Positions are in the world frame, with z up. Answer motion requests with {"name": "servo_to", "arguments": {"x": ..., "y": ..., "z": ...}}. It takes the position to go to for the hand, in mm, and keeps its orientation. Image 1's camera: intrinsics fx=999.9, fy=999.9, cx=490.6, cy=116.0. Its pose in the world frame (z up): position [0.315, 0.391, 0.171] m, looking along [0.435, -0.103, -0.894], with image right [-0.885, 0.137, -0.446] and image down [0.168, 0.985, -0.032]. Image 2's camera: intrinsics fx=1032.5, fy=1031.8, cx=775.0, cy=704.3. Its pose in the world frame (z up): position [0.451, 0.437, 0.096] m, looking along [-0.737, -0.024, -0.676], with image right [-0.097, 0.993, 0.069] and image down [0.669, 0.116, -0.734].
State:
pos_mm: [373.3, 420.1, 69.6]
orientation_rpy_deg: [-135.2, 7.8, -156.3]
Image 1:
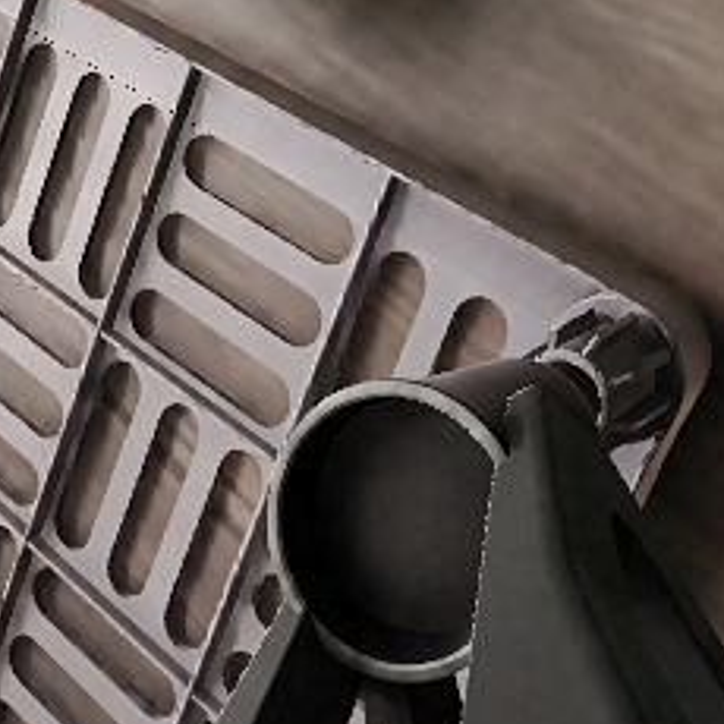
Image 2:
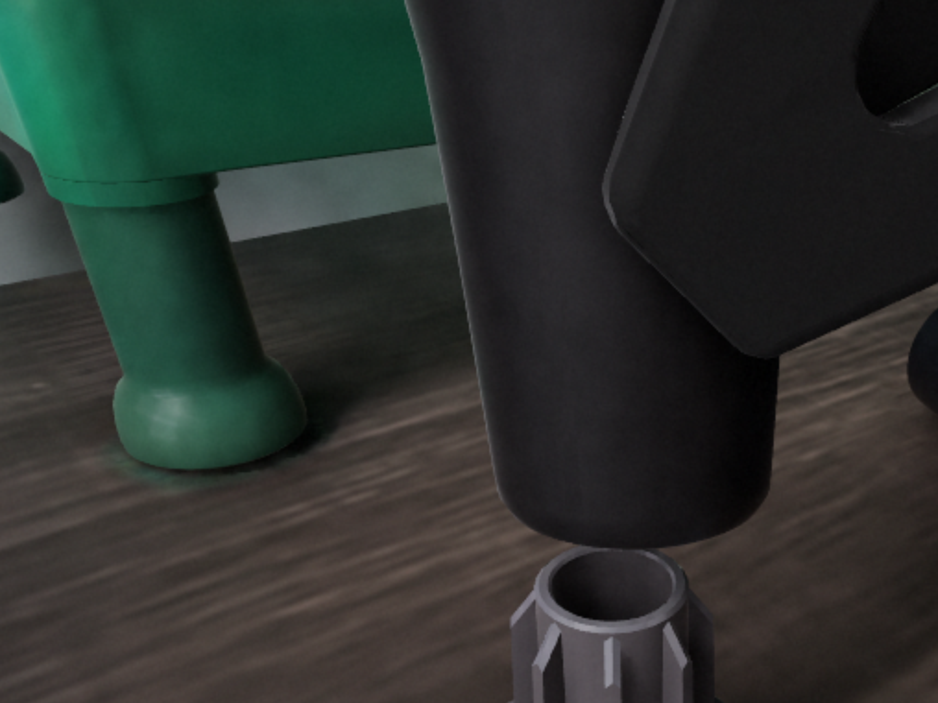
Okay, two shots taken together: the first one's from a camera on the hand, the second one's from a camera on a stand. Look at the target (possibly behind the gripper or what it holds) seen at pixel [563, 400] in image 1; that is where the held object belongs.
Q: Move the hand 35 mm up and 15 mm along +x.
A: {"name": "servo_to", "arguments": {"x": 388.3, "y": 420.1, "z": 104.6}}

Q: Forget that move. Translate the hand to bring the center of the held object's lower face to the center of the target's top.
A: {"name": "servo_to", "arguments": {"x": 371.2, "y": 417.1, "z": 58.7}}
